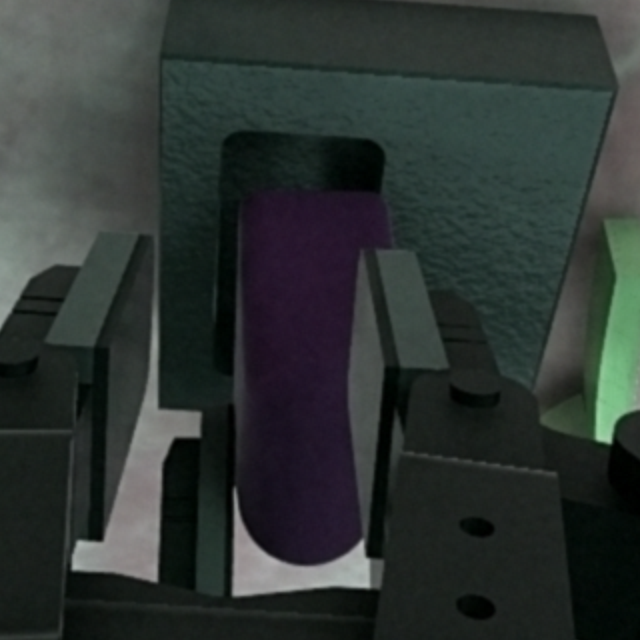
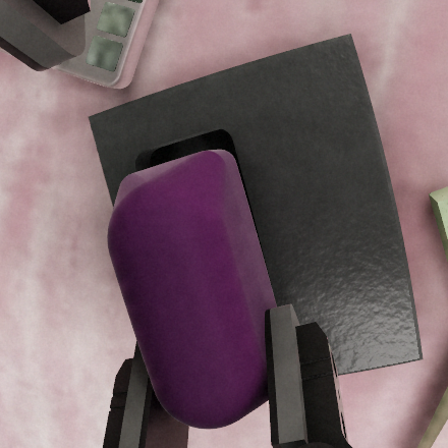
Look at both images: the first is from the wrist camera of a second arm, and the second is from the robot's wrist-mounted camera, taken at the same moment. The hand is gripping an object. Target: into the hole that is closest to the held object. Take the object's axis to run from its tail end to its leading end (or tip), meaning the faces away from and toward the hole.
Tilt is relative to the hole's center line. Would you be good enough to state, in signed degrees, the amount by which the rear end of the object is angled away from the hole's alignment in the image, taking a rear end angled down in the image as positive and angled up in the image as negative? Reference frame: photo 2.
-2°
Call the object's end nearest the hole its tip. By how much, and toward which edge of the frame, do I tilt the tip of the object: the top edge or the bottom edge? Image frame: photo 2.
2° toward the top edge
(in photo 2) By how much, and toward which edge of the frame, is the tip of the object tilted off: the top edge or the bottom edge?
2° toward the bottom edge
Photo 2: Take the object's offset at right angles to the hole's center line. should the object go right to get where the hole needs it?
no
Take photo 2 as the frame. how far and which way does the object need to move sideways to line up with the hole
4.4 mm left
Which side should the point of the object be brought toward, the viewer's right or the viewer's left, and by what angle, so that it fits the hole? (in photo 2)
The viewer's right, 3°
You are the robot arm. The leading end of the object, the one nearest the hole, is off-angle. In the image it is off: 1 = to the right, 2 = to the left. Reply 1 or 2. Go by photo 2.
2
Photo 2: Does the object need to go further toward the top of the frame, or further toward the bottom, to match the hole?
Further toward the top
